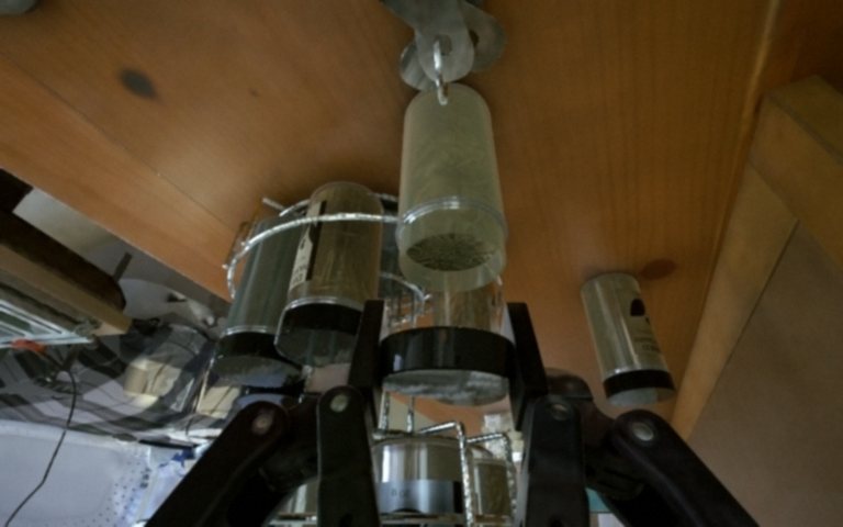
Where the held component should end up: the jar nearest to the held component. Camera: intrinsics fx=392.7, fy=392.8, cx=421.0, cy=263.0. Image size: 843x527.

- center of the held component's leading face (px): [446, 349]
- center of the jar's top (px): [452, 265]
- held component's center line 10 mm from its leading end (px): [446, 379]
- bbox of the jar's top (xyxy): [398, 230, 506, 292]
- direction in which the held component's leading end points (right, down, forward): [0.03, -0.87, 0.49]
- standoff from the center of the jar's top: 32.5 mm
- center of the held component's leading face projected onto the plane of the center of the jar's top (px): [444, 269]
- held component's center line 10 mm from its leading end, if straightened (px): [446, 378]
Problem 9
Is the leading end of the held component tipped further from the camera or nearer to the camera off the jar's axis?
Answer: nearer
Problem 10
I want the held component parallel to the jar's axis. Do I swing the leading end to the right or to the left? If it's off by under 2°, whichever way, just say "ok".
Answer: ok
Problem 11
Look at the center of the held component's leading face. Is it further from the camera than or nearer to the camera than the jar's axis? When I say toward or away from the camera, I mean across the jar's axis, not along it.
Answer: further
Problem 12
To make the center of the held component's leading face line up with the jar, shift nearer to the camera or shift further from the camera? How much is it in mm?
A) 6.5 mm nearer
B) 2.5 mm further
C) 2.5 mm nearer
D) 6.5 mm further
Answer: C
